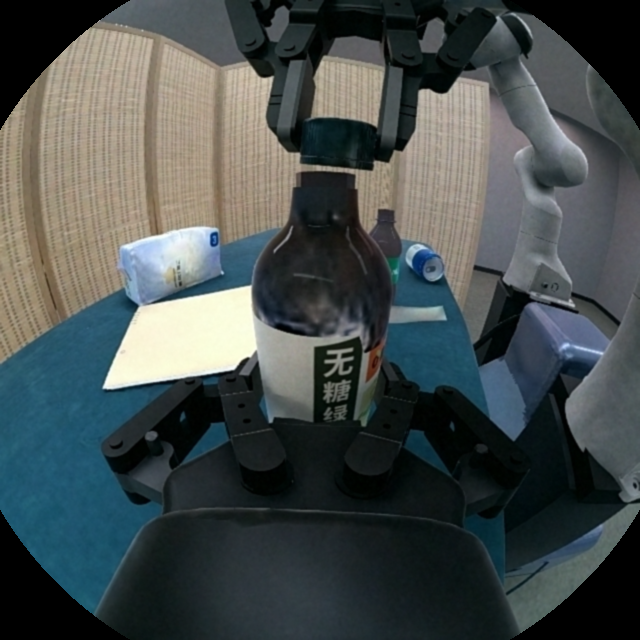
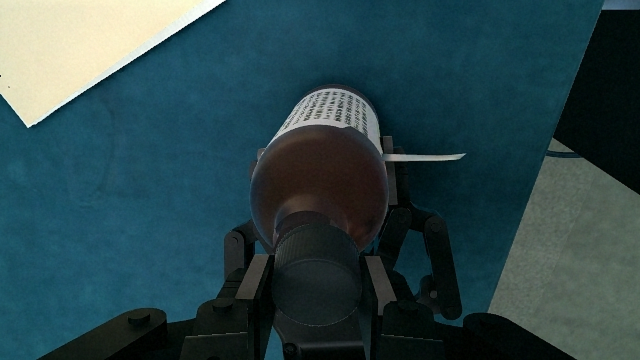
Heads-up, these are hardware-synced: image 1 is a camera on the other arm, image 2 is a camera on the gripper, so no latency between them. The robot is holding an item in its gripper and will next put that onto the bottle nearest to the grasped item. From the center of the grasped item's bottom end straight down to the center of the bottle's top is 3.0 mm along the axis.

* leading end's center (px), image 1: (336, 166)
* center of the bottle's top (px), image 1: (325, 173)
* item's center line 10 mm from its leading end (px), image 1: (338, 143)
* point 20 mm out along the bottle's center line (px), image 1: (327, 128)
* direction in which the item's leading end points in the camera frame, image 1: [-0.08, 0.81, 0.58]
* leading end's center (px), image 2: (317, 257)
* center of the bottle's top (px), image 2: (306, 251)
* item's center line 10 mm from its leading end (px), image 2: (316, 276)
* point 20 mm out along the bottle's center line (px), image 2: (299, 282)
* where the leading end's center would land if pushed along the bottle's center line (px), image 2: (318, 253)
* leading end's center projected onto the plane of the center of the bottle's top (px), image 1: (336, 173)
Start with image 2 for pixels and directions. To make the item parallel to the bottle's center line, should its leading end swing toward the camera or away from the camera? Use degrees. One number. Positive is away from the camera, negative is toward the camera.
5.8
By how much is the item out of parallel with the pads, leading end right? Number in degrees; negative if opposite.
0.5
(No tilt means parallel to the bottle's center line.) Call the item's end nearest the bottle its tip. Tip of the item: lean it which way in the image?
Right
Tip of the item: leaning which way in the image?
Left
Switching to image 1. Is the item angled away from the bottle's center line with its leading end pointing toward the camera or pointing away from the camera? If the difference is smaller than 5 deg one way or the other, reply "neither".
away
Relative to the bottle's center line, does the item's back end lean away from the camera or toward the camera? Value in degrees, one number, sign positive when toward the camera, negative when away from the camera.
6.9
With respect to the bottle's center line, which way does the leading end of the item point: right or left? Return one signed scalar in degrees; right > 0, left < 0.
-2.9
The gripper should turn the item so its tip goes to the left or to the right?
So the tip goes to the right.
